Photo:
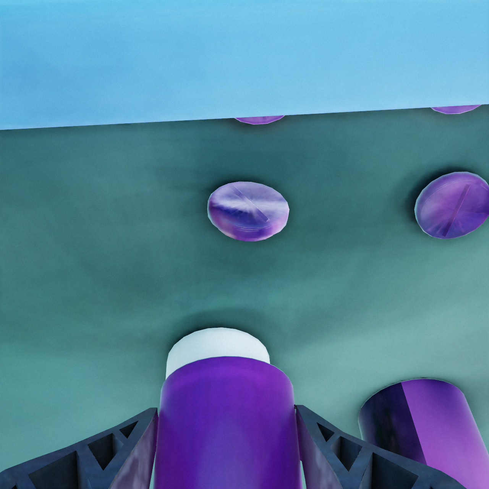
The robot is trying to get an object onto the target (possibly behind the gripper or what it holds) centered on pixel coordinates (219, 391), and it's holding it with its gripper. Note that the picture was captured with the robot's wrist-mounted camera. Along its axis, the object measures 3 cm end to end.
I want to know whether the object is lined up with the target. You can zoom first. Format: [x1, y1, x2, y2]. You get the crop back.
[130, 259, 360, 489]
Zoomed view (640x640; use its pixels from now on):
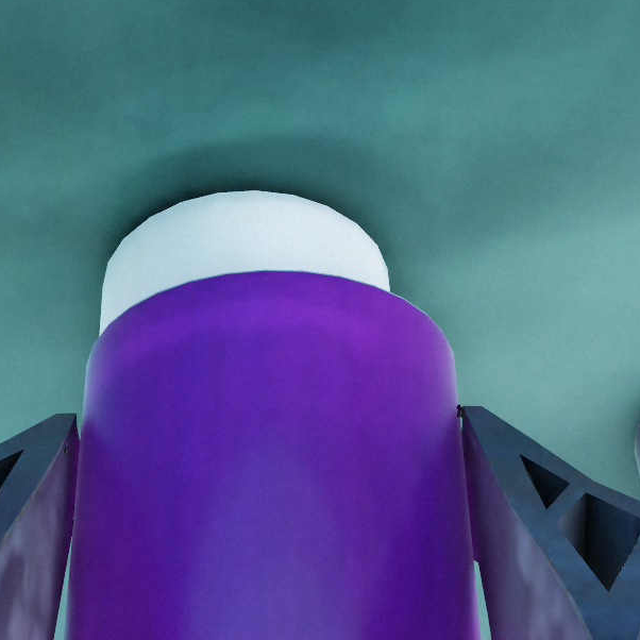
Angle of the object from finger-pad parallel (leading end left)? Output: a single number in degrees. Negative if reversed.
1
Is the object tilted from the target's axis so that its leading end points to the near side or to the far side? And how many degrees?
Near side, 6°
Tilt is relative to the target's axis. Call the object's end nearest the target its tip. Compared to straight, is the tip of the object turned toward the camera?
Yes
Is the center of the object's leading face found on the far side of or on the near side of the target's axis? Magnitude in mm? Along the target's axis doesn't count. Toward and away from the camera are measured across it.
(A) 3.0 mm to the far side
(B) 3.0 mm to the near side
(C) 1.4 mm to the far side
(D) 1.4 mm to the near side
B
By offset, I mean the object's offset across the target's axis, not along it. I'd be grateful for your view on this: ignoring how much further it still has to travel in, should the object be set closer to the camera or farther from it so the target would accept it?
farther
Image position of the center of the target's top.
(248, 367)
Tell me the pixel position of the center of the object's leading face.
(271, 372)
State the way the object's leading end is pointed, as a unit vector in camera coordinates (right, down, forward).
[-0.03, -0.71, 0.71]
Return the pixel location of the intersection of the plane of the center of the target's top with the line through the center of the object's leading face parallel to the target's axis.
(270, 342)
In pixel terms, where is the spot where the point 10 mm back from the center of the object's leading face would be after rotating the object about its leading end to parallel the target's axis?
(275, 491)
